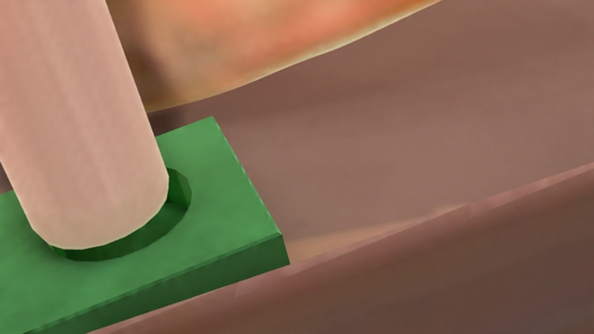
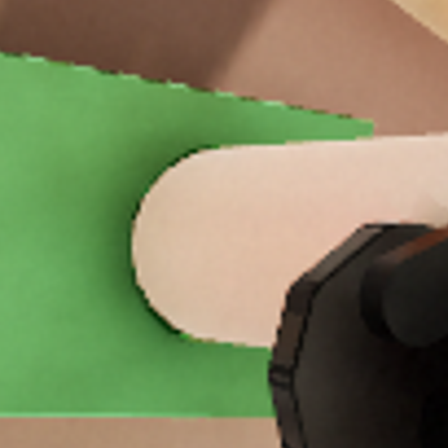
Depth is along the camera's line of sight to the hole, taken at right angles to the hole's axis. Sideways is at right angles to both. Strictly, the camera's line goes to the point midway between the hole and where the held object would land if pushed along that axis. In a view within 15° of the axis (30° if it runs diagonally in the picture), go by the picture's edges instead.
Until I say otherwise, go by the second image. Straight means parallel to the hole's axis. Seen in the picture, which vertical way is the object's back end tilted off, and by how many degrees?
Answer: Up, 3°
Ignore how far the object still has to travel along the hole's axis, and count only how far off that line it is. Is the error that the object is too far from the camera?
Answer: No
